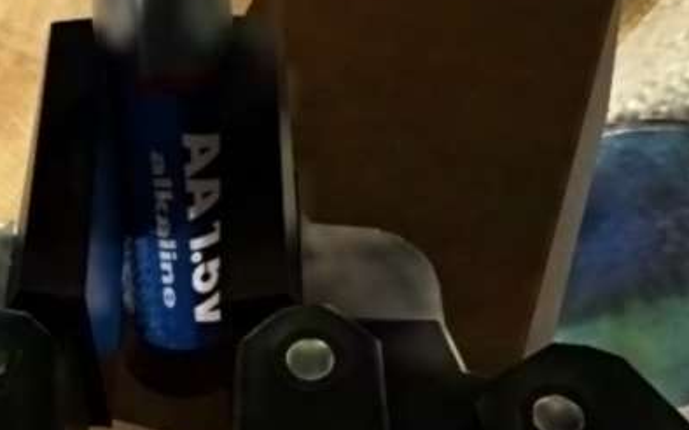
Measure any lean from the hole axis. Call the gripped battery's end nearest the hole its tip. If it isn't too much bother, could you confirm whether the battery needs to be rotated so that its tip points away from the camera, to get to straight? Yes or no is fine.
Yes

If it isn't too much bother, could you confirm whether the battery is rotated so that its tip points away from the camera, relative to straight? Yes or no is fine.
No

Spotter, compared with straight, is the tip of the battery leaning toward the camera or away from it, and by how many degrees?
Toward the camera, 7°

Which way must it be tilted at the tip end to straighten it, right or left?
right

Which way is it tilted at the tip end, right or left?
left

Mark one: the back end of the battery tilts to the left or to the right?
right

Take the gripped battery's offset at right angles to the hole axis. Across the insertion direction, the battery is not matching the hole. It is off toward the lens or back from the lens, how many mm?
Back from the lens, 2 mm.
